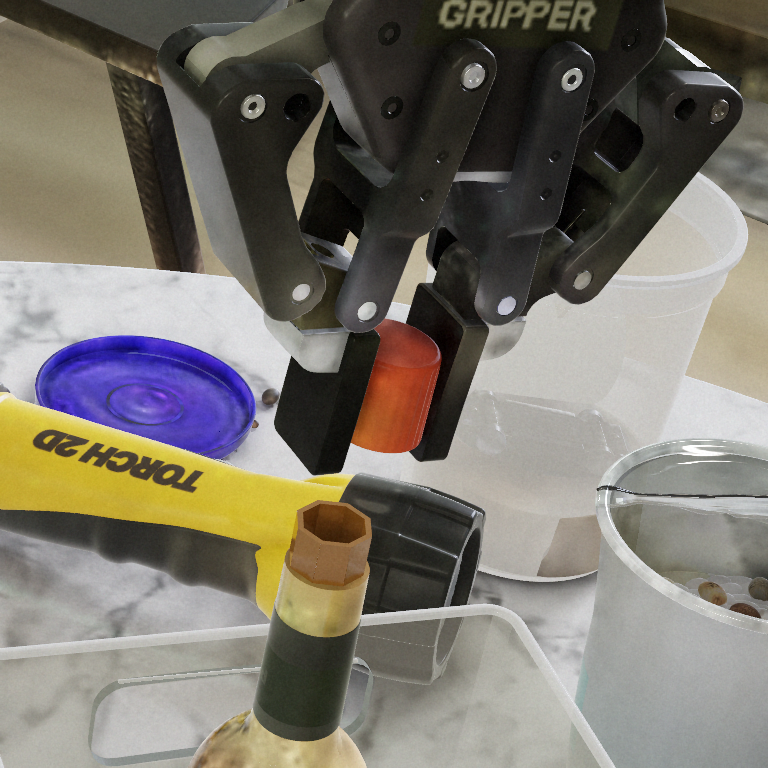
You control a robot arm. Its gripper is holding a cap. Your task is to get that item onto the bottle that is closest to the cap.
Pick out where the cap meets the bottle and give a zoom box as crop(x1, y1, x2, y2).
crop(190, 300, 520, 630)
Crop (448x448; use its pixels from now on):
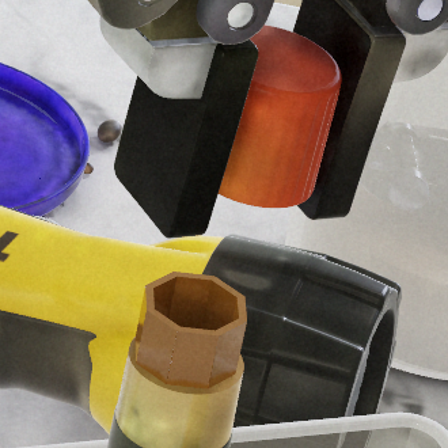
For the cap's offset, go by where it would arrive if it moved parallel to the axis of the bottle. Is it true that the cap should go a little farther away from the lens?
Yes
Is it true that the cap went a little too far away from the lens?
No
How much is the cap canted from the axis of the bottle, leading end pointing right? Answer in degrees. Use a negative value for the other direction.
-6
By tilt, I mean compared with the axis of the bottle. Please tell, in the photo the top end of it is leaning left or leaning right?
right
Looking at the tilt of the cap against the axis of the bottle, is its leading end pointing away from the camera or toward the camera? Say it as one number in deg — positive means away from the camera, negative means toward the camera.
-2
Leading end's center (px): [246, 169]
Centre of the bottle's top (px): [195, 303]
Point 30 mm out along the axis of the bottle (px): [225, 160]
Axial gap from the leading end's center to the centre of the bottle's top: 32.2 mm
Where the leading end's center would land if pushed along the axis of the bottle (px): [213, 323]
